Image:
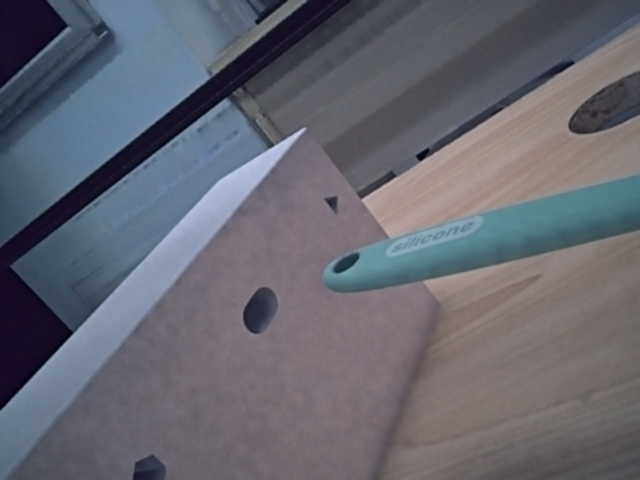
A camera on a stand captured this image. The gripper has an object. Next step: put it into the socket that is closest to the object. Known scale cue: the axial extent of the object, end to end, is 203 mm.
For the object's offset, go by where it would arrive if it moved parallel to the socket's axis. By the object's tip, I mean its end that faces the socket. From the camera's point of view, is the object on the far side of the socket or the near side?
The near side

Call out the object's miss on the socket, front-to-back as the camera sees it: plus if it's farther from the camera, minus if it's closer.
-1.9 mm

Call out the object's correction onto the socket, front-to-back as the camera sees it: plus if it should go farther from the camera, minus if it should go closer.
+1.9 mm

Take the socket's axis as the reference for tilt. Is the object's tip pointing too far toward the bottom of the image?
No

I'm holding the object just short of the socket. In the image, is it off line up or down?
up

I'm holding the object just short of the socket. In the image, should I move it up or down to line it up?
down

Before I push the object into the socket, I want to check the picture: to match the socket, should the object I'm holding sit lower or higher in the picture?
lower

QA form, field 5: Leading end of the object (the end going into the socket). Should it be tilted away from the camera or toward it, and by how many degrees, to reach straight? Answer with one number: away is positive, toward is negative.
2°

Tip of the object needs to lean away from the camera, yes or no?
Yes
